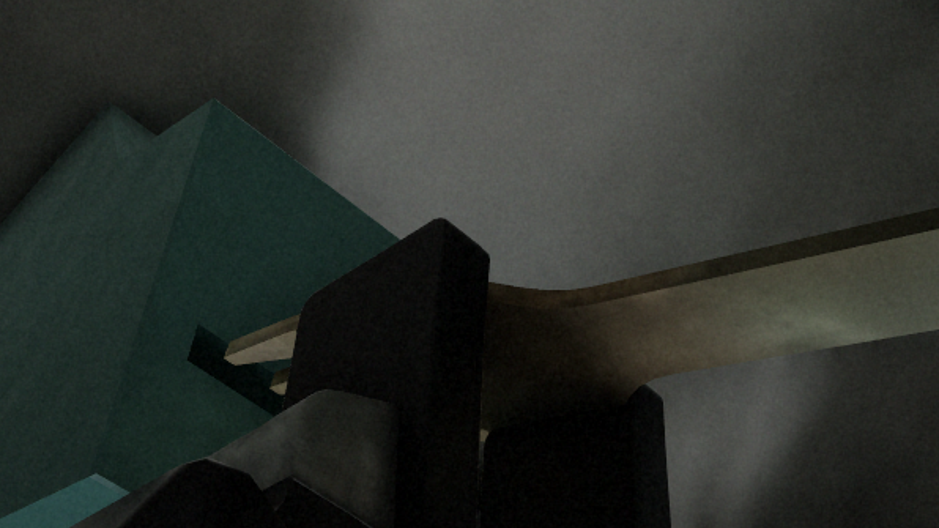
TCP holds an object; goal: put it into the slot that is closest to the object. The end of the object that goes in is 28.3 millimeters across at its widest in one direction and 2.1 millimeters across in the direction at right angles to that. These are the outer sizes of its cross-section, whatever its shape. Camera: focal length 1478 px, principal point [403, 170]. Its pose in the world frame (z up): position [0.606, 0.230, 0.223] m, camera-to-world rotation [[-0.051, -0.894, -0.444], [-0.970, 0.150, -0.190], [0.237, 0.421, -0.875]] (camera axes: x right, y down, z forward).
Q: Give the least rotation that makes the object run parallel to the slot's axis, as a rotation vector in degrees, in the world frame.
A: [7, 8, 2]
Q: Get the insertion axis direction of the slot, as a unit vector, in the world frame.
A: [-0.58, 0.63, -0.52]
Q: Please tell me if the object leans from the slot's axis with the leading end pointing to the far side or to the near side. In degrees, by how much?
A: Far side, 7 deg
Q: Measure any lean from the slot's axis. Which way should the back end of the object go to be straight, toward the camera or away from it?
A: Away from the camera, by 7°.
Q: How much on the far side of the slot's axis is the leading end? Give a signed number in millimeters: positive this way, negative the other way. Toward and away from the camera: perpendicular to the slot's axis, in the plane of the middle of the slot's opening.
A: -2.8
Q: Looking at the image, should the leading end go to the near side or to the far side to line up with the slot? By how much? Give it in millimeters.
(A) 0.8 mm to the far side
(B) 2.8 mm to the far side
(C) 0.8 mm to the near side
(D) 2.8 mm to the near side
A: B
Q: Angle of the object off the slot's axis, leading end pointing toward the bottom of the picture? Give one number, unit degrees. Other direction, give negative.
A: -9
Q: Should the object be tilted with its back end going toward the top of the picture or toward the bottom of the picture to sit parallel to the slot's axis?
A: Up
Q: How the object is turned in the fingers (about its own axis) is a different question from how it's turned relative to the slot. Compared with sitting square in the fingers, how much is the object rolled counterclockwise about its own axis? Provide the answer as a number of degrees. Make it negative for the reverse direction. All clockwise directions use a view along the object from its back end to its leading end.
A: 1
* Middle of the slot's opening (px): [287, 403]
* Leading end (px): [299, 398]
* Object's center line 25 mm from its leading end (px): [440, 369]
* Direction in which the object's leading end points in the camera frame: [-0.69, 0.23, 0.69]
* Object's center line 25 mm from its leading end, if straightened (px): [443, 331]
